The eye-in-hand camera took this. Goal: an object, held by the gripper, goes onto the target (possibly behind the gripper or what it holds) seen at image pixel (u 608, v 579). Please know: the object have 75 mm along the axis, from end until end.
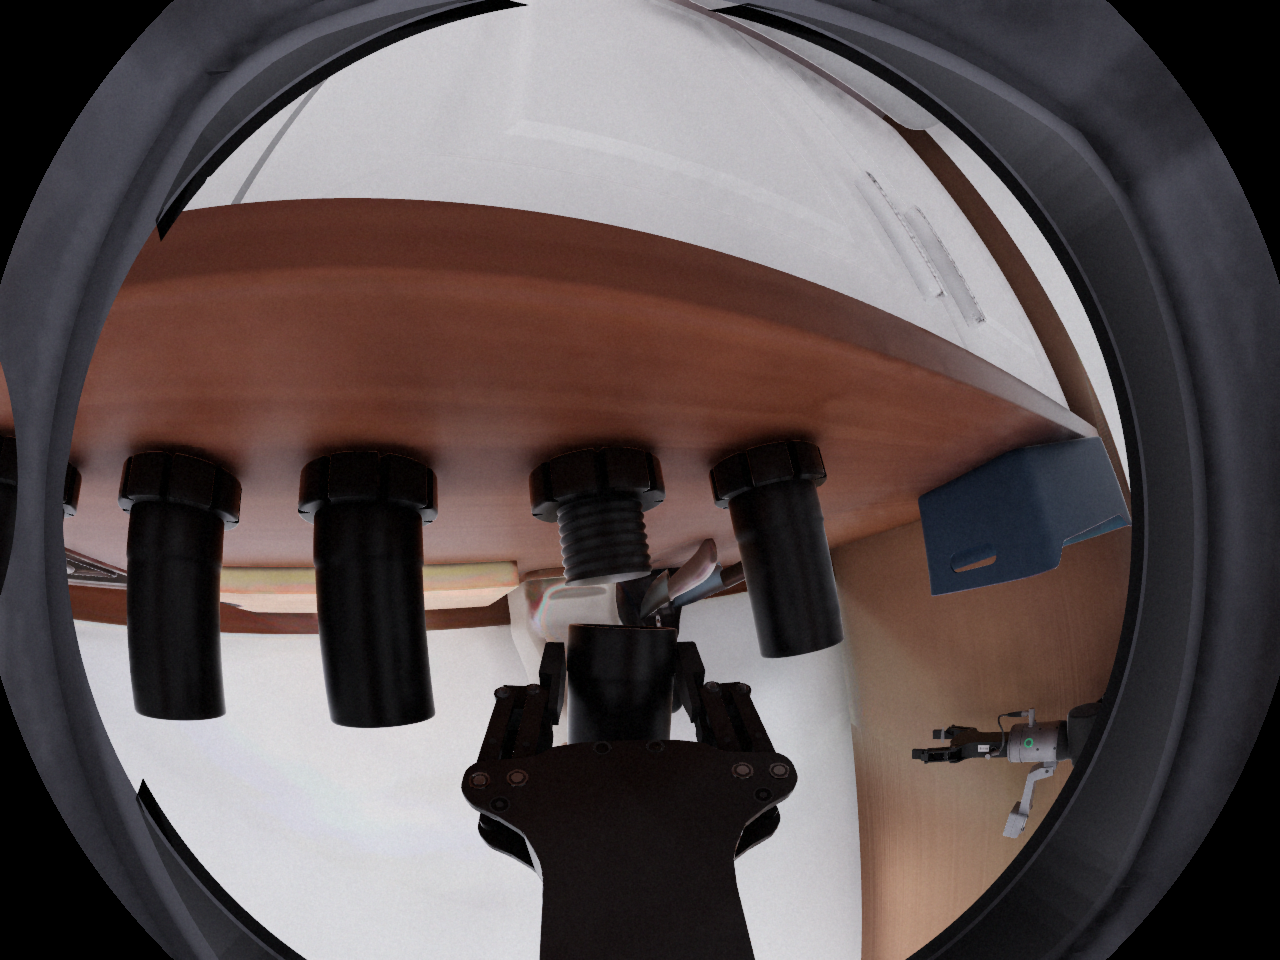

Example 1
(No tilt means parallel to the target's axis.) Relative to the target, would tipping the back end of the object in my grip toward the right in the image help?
Yes

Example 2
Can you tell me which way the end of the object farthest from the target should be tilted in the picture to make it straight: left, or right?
Right

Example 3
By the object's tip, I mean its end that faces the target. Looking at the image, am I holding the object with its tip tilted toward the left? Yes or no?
No

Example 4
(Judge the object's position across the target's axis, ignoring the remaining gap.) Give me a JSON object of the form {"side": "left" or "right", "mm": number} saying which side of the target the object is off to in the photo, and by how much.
{"side": "right", "mm": 3.0}
